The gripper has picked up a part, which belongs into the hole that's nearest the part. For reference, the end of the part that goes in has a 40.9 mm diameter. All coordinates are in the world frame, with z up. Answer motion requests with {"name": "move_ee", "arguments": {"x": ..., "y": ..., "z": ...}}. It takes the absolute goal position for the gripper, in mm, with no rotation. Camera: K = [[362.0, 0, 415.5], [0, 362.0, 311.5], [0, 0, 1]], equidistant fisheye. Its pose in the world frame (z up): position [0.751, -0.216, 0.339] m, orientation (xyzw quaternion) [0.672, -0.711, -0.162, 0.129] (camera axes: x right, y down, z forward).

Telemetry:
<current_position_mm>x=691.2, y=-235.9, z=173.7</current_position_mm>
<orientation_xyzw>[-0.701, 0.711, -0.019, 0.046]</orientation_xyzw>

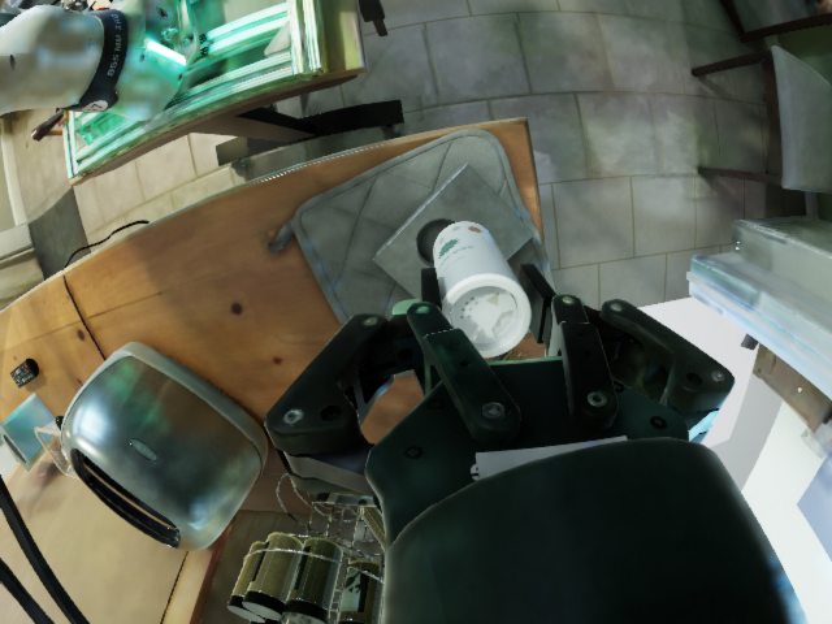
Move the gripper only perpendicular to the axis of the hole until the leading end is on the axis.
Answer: {"name": "move_ee", "arguments": {"x": 679.3, "y": -223.1, "z": 173.7}}
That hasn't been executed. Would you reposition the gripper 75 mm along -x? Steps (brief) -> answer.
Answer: Now at x=691.2, y=-235.9, z=173.7
Move by x=-75.0, y=0.0, z=0.0
x: 691.2 - 75.0 = 616.2
y: -235.9 + 0.0 = -235.9
z: 173.7 + 0.0 = 173.7
Answer: {"name": "move_ee", "arguments": {"x": 616.2, "y": -235.9, "z": 173.7}}
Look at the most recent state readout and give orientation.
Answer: [-0.701, 0.711, -0.019, 0.046]
